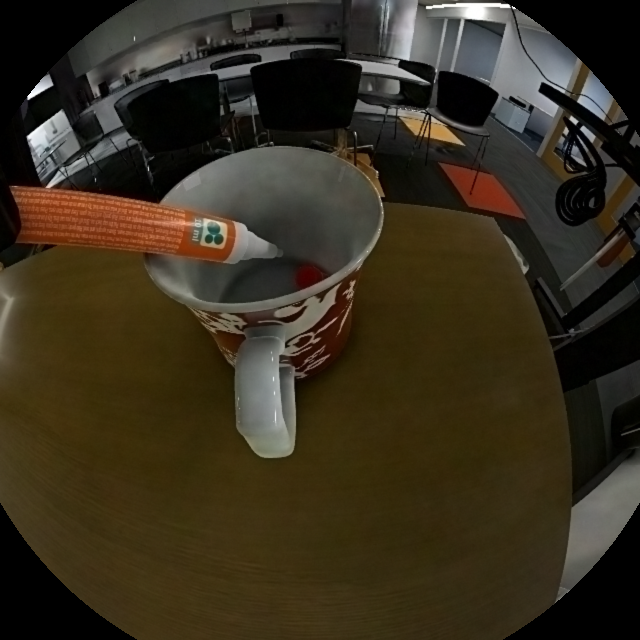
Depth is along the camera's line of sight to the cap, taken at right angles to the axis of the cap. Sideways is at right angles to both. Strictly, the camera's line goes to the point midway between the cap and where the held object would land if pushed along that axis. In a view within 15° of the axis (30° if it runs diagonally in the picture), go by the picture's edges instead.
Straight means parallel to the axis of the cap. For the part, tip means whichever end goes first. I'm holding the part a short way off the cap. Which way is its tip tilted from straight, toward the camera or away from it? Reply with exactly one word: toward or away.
toward
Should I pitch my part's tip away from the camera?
Yes.
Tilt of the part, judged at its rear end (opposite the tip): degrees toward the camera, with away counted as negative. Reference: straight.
-3.6°
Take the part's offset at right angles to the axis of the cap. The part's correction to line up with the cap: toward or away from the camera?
Away
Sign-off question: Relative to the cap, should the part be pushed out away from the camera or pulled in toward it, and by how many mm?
Out away from the camera, 4.9 mm
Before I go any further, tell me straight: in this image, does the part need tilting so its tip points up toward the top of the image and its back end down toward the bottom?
No
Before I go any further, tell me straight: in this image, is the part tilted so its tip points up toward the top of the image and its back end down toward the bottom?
Yes
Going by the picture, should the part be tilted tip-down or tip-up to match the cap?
tip-down
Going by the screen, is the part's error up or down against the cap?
The error is up on the screen.
